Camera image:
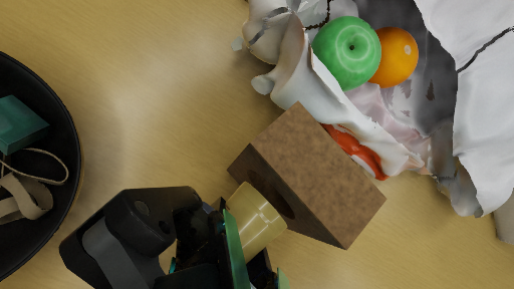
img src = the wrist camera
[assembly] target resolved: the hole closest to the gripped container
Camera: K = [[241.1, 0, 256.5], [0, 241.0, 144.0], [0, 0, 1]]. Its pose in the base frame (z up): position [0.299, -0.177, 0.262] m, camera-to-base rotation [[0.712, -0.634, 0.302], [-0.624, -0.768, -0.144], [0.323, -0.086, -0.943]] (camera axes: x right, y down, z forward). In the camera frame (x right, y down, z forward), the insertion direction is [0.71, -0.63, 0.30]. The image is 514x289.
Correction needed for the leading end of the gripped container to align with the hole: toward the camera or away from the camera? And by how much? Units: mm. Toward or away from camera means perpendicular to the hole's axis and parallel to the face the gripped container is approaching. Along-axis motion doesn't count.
Unclear from this view: probably between 1.0 mm toward and 15.0 mm away. A closer look or another angle would help.

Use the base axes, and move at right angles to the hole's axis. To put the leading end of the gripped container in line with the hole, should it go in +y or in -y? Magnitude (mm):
+y, 1.1 mm

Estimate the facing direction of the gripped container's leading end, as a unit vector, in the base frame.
[1.00, 0.01, 0.06]

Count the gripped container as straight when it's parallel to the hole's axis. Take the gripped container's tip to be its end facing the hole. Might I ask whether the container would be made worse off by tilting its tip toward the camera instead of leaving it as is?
Yes

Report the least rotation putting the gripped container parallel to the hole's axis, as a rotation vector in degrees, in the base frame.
[0, 3, -1]

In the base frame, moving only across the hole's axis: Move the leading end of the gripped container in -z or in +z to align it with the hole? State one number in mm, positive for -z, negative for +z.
4.5

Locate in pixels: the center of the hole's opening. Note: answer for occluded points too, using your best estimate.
(269, 194)

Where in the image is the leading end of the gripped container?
(265, 203)

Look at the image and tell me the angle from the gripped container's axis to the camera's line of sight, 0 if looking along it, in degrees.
83.9°

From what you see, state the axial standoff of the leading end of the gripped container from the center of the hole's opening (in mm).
8.0 mm

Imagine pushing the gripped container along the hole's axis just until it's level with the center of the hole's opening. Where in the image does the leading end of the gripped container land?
(272, 196)

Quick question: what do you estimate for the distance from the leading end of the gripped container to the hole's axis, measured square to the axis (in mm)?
4.6 mm
